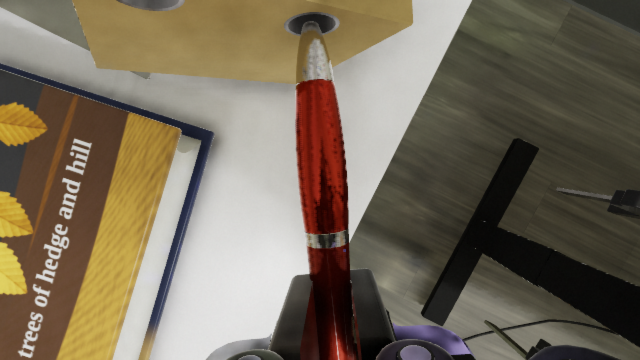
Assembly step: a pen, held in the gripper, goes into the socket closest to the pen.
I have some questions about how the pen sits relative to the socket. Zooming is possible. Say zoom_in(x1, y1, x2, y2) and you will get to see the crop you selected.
zoom_in(180, 0, 430, 250)
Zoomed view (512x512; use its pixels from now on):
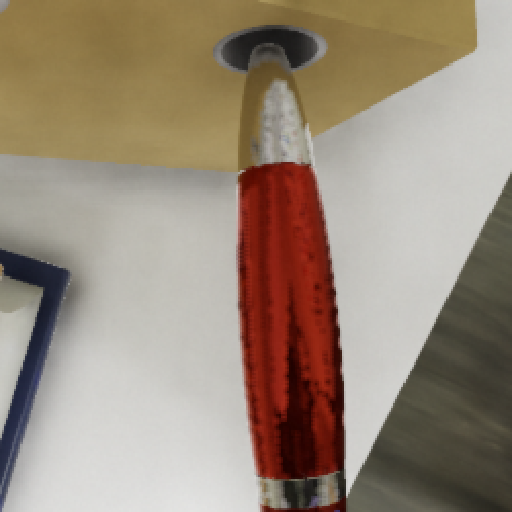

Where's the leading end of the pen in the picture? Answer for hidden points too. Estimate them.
x=267, y=48

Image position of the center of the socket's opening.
x=270, y=52

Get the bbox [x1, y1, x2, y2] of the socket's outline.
[221, 28, 318, 72]

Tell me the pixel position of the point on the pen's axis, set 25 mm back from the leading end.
x=282, y=251

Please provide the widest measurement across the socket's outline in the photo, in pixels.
98

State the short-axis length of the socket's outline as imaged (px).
43

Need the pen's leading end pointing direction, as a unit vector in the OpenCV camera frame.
[-0.08, -0.99, -0.08]

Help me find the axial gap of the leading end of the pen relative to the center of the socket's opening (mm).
0.6

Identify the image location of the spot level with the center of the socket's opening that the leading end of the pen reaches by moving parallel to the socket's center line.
x=266, y=44

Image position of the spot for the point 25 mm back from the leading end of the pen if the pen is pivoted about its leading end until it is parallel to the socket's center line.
x=280, y=251

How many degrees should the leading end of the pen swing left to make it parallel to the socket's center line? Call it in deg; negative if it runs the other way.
-1

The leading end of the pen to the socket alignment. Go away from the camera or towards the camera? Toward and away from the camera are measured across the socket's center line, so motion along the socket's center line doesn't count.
Away

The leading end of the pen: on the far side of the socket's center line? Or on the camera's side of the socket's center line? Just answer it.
Camera's side

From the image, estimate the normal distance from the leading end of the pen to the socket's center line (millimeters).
2.3
